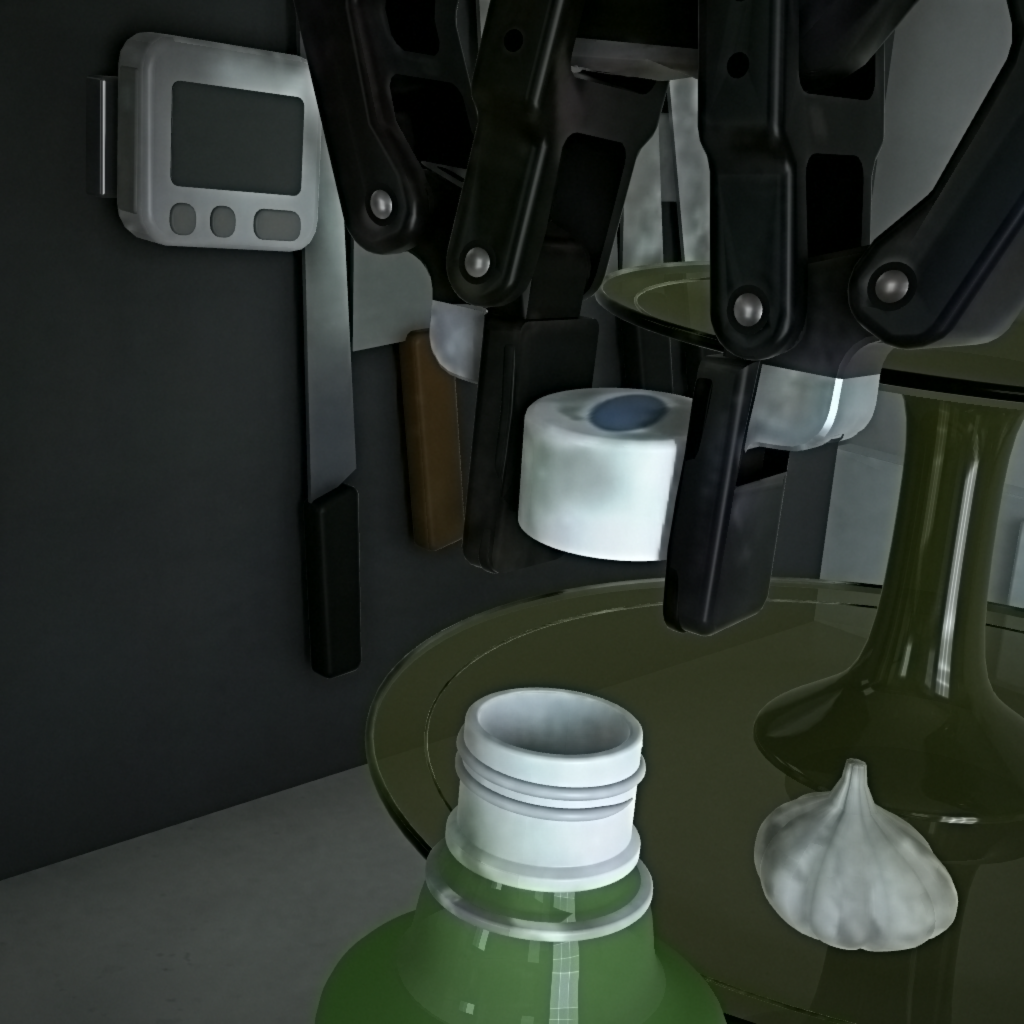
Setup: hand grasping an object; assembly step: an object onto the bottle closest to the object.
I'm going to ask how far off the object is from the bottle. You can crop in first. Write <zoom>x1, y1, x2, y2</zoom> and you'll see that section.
<zoom>370, 250, 980, 860</zoom>
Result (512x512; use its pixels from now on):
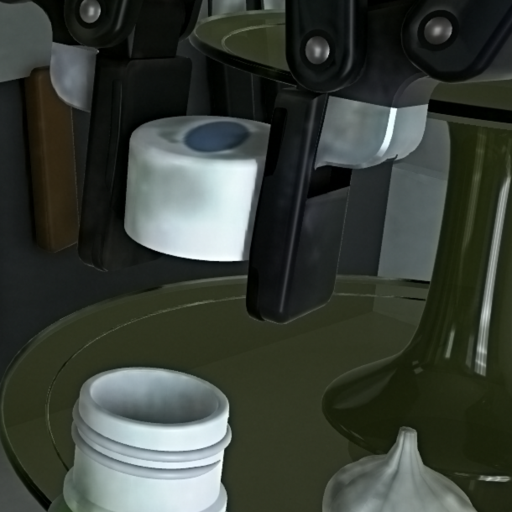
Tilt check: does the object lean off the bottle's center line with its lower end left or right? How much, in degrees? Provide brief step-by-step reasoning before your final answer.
Lower end at (210,230)
10 mm back along its center line: (214,175)
If it were straight, that would be at (216,174)
The difference has a component of 1.8 px left
At about 5.85 px/mm, that's 1.8 / 5.85 = 0.3 mm
Its top leans asin(0.3 / 10) = 2° that way, so its lower end points right
So: 2° right
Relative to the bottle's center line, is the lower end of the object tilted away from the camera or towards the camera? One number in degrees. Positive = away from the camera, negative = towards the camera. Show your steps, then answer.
Lower end at (210,230)
10 mm back along its center line: (214,175)
If it were straight, that would be at (216,174)
The difference has a component of 0.9 px towards the camera
At about 1.38 px/mm, that's 0.9 / 1.38 = 0.7 mm
Its top leans asin(0.7 / 10) = 4° that way, so its lower end points away from the camera
So: 4
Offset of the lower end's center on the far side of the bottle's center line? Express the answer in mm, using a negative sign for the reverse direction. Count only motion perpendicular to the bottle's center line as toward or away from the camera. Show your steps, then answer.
Lower end at (210,230), bottle at (154,394)
Gap along the axis ≈ 27.2 mm
Pushed straight on, it lands at (195,375)
Its miss has a component of 22.9 px away from the camera
Scale that way ≈ 2.2 px/mm
Offset = 22.9 / 2.2 = 10.4 mm
So: 10.4
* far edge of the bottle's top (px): (158,366)
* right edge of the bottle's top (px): (230,402)
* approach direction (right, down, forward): [-0.08, 0.96, 0.27]
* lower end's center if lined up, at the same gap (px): (168,243)
